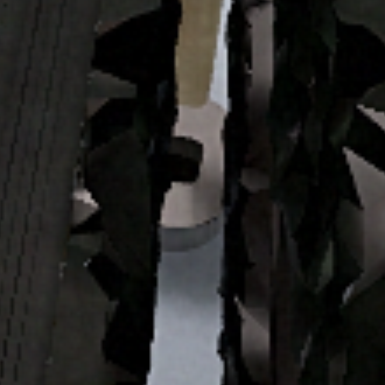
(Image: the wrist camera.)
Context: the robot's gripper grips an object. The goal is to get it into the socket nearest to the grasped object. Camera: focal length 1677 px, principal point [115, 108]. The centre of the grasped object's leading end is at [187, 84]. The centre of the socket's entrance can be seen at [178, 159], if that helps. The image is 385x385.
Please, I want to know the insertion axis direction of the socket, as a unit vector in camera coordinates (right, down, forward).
[0.01, 0.20, 0.98]

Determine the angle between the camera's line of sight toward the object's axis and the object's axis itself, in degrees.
12

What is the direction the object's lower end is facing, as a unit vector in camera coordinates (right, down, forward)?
[0.03, 0.19, 0.98]

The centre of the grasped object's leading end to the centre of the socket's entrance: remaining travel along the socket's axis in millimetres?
Hard to tell when looking along the axis: probably 15 to 45 mm. A side view would help.

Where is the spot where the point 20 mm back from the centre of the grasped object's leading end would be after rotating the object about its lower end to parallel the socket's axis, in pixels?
[191, 53]

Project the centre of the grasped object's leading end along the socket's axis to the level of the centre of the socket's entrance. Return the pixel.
[182, 125]

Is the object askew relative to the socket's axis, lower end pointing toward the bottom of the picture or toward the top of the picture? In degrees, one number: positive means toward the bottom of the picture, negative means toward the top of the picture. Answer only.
0

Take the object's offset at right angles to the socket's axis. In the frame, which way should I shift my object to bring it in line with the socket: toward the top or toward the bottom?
bottom

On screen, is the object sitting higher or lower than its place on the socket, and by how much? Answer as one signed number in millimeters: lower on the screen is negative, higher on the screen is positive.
+5.8 mm
